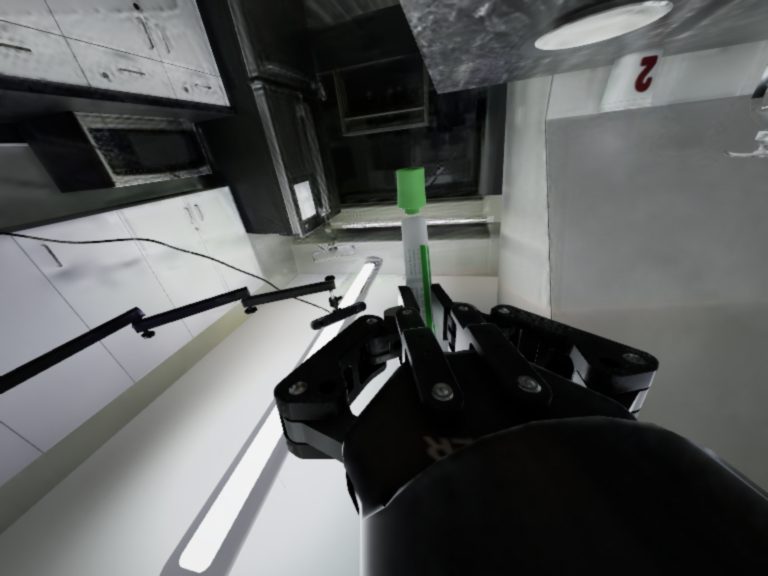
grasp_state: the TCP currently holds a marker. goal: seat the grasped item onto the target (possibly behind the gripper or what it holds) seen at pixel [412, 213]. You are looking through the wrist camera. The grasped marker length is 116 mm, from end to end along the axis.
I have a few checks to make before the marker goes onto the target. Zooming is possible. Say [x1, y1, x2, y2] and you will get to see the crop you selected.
[360, 180, 460, 280]
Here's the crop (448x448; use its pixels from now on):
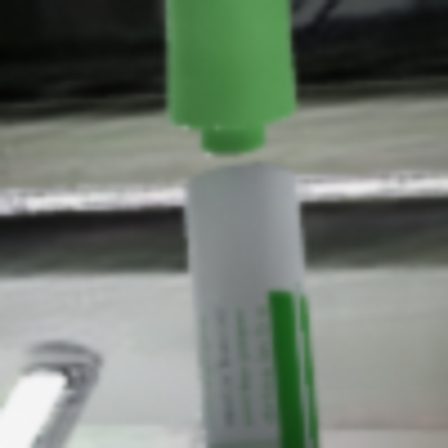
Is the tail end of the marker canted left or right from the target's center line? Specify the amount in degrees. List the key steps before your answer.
Leading end at (239, 181)
30 mm back along its center line: (255, 377)
If it were straight, that would be at (248, 363)
The difference has a component of 6.2 px right
At about 6.43 px/mm, that's 6.2 / 6.43 = 1.0 mm
Its tail end leans asin(1.0 / 30) = 2° that way, so its leading end points left
Answer: Right, 2°
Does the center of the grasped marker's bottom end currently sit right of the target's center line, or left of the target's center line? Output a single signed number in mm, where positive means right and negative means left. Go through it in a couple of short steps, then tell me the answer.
Leading end at (239, 181), target at (233, 148)
Gap along the axis ≈ 5.0 mm
Pushed straight on, it lands at (238, 147)
Its miss has a component of 4.5 px right
Scale that way ≈ 6.76 px/mm
Offset = 4.5 / 6.76 = 0.7 mm
Answer: 0.7
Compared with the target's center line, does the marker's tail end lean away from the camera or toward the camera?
Toward
